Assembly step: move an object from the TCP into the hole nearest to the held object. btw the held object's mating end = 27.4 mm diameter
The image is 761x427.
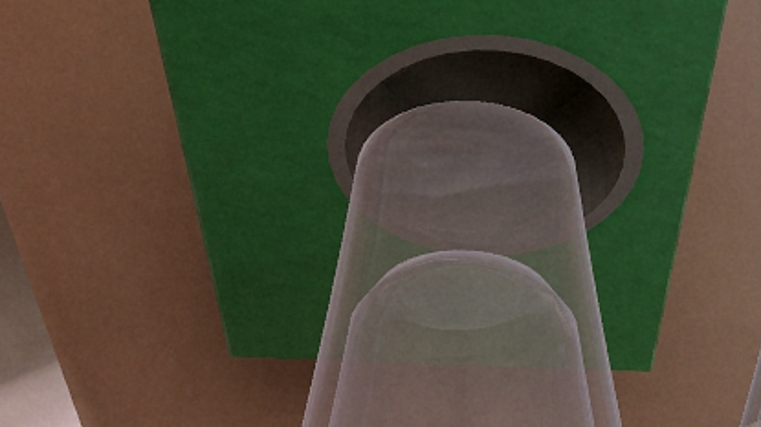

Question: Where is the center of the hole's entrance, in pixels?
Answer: (483, 155)
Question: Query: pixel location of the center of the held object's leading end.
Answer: (465, 168)
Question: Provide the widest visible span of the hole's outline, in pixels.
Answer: 280 px
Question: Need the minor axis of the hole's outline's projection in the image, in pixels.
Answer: 194 px
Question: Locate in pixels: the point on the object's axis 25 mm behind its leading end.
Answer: (462, 366)
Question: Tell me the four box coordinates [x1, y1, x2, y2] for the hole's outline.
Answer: [346, 50, 625, 245]
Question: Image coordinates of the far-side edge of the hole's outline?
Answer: (481, 245)
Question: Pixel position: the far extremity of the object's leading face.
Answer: (465, 233)
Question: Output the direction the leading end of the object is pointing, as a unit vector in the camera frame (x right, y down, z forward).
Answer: [0.06, -0.73, 0.68]
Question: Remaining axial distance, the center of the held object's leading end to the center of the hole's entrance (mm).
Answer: 2 mm
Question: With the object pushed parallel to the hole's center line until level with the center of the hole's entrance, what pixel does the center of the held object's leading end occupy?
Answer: (465, 154)
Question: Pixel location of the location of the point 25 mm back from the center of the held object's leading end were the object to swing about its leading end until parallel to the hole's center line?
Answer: (461, 356)
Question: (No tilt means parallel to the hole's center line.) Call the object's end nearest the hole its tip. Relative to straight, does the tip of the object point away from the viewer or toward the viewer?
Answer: toward
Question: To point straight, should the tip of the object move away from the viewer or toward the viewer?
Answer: away
